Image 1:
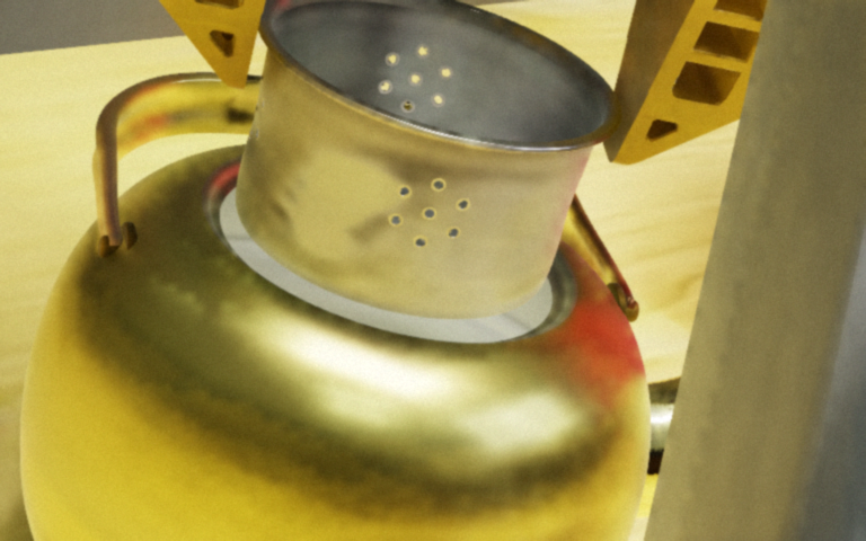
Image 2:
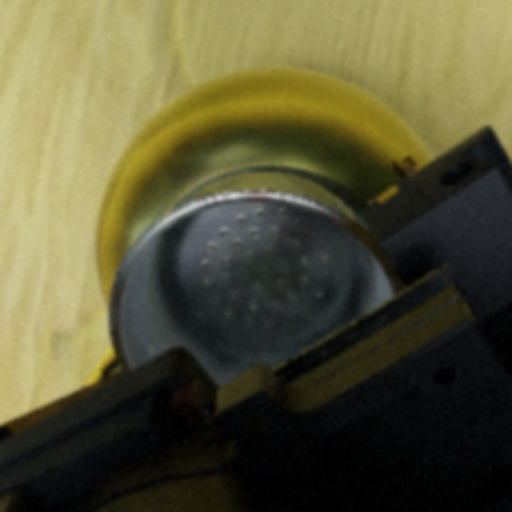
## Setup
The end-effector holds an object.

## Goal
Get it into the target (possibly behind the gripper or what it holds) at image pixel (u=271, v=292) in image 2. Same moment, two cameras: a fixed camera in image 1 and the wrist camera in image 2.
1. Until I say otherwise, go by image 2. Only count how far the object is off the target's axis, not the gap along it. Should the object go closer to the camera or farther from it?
Farther
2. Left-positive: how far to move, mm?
-3 mm
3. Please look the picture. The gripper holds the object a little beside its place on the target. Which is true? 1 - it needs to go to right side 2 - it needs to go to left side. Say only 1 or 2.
1
